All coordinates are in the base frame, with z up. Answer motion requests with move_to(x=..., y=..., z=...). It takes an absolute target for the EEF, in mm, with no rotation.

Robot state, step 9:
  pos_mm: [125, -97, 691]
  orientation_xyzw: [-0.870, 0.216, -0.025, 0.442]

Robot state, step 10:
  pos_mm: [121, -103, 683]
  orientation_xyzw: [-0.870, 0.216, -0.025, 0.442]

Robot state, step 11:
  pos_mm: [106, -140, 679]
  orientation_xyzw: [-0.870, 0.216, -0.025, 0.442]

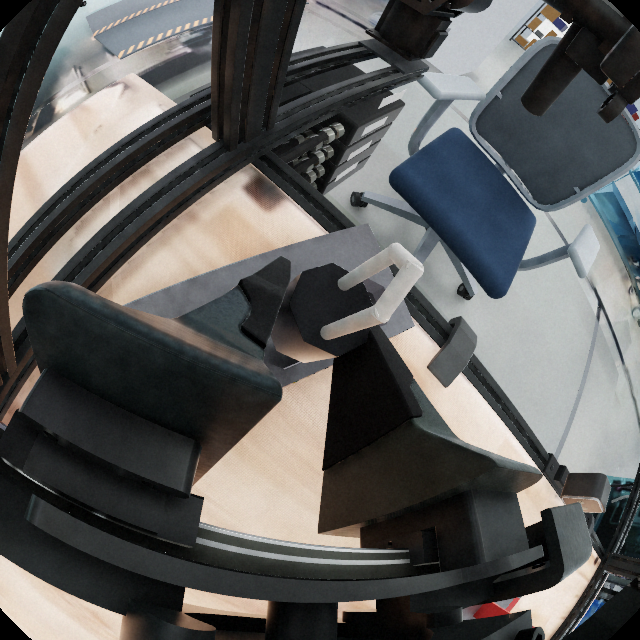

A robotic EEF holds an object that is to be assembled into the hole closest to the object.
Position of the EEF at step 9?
[125, -97, 691]
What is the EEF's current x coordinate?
106
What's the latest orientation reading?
[-0.870, 0.216, -0.025, 0.442]
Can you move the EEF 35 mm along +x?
move_to(x=141, y=-140, z=679)
